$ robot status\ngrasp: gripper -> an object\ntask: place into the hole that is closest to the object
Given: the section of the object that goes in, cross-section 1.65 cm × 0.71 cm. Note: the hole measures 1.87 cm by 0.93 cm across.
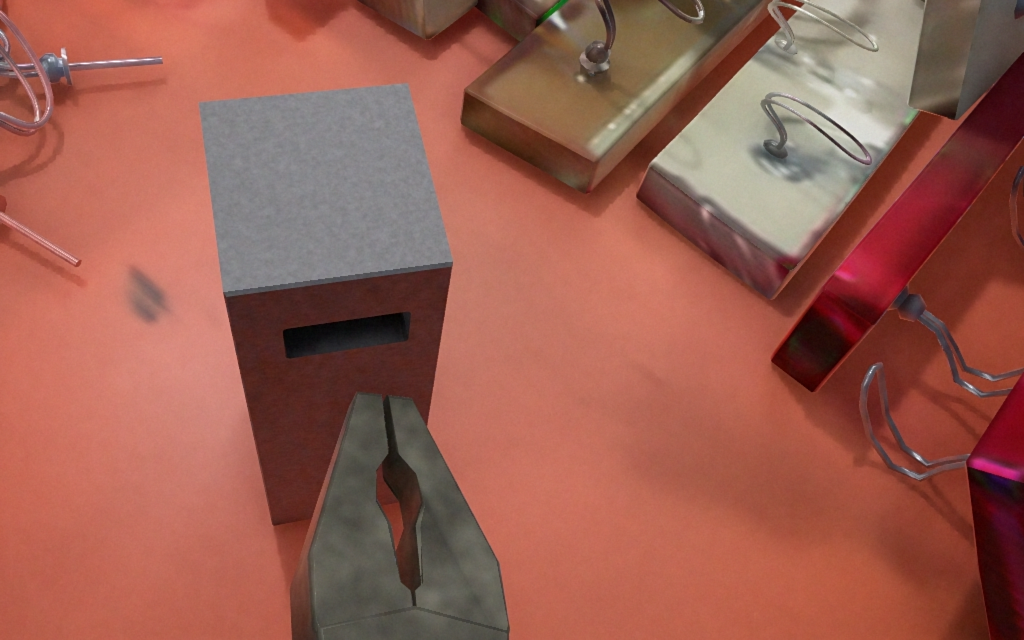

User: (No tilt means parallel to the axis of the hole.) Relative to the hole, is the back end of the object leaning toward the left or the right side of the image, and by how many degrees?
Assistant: Toward the left side, 5 degrees
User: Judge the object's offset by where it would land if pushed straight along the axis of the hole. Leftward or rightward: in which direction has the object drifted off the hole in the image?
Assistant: Rightward
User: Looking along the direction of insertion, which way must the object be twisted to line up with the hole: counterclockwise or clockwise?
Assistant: counterclockwise
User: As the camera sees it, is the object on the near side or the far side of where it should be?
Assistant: the near side
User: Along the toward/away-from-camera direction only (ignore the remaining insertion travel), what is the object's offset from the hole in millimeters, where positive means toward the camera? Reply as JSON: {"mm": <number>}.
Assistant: {"mm": 1.6}
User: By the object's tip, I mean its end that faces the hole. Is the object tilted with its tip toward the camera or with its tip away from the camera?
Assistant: It's tilted 11° with its tip away from the camera.
